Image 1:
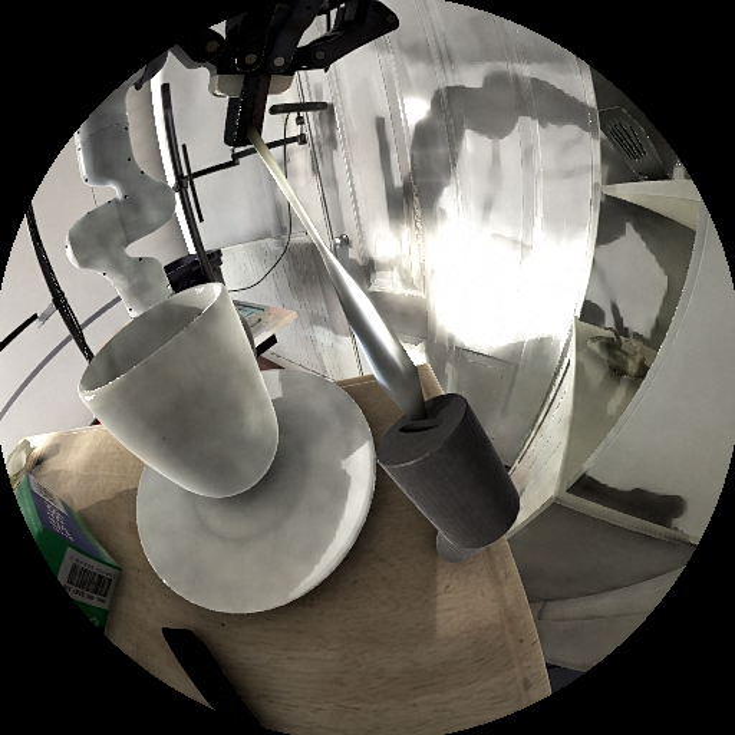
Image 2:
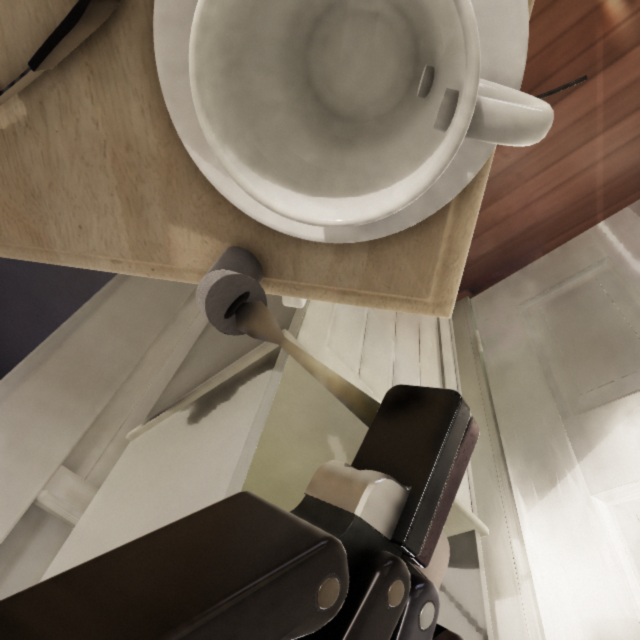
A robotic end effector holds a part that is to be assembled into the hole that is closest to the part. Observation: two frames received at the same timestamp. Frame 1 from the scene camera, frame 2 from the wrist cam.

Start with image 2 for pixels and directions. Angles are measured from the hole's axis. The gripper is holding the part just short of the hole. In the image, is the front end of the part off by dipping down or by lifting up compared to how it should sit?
up
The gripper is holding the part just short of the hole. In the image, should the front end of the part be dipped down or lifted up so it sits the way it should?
down
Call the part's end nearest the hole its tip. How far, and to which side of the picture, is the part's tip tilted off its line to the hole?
5° to the left
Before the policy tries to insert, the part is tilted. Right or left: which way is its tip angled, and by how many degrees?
Left, 5 degrees
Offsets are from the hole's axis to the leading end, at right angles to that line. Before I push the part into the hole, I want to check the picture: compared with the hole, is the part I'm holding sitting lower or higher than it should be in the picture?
lower
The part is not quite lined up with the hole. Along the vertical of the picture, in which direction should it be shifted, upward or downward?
Upward
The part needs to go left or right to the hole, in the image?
Left
